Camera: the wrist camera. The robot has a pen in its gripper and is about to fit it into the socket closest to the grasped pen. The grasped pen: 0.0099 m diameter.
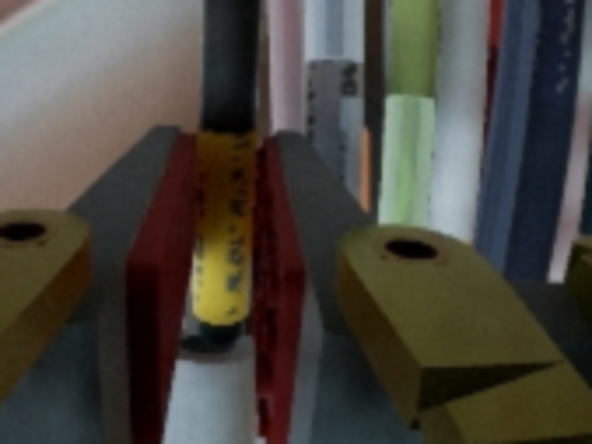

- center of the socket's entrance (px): [206, 344]
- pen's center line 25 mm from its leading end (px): [224, 213]
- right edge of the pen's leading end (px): [243, 335]
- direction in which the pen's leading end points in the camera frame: [-0.04, 0.90, 0.43]
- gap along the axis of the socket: 1.3 mm
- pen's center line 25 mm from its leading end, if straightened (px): [224, 203]
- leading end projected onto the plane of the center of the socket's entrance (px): [219, 341]
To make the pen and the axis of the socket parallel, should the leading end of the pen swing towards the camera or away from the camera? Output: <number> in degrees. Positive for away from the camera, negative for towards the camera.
-16
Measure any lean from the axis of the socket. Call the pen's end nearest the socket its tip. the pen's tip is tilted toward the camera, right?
no
